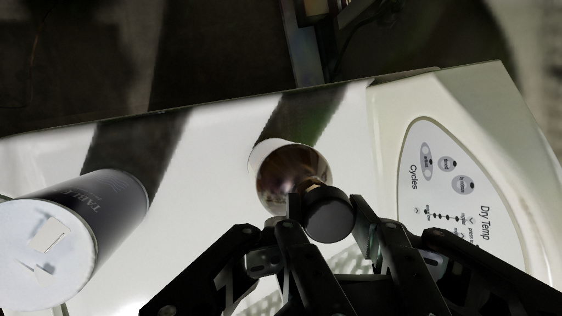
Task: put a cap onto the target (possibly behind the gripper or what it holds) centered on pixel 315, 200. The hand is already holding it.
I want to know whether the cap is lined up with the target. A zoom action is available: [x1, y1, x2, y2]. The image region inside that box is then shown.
[260, 170, 360, 270]
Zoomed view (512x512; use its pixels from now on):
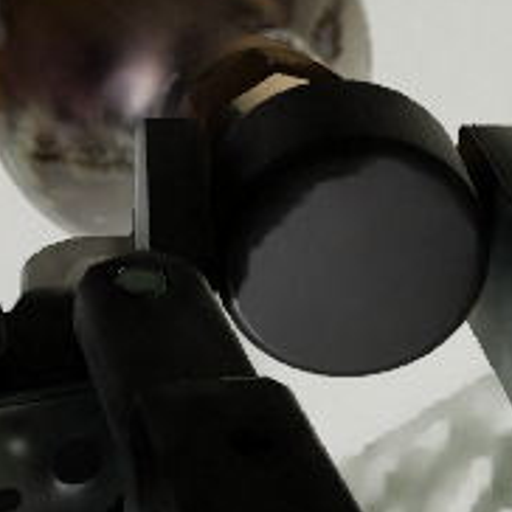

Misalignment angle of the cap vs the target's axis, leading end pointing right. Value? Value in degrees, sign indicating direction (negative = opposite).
10

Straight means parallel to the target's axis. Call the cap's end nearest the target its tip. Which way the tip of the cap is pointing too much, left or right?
It points too much to the right.
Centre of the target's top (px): (286, 156)
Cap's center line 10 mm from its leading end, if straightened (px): (363, 222)

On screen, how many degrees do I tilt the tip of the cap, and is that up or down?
12°, down

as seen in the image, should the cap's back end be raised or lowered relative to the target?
it should be raised.
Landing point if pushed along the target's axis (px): (285, 155)

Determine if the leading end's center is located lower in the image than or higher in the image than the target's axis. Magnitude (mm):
Higher, 0.1 mm
